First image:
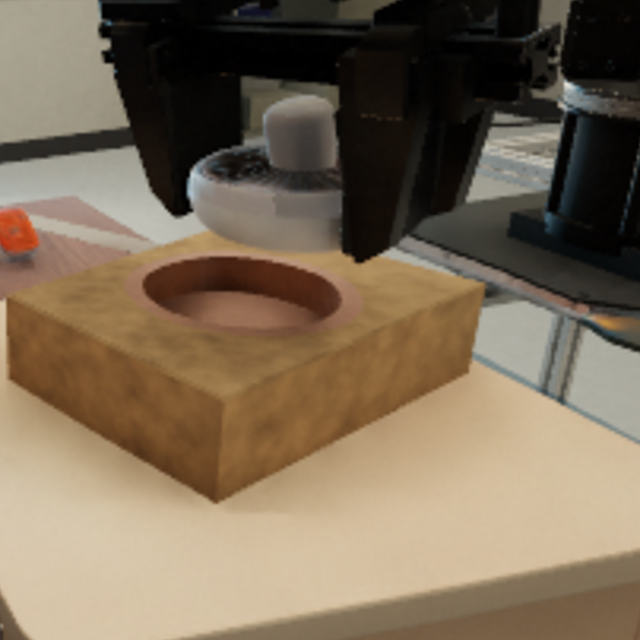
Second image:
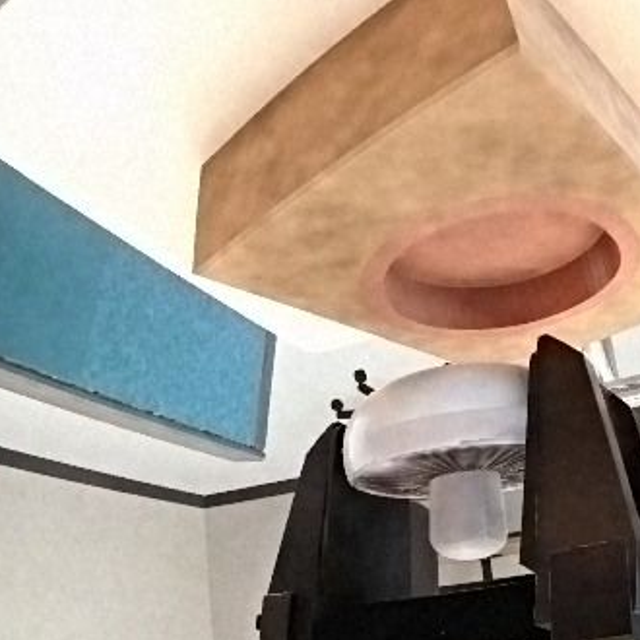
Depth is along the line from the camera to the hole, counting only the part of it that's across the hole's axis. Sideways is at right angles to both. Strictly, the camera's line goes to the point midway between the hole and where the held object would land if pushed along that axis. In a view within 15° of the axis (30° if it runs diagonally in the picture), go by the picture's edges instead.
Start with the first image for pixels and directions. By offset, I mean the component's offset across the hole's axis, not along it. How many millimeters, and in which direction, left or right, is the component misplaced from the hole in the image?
11.0 mm, right
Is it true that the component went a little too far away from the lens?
No
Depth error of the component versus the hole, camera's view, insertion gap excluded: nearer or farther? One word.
nearer
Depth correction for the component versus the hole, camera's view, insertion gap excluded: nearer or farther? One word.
farther
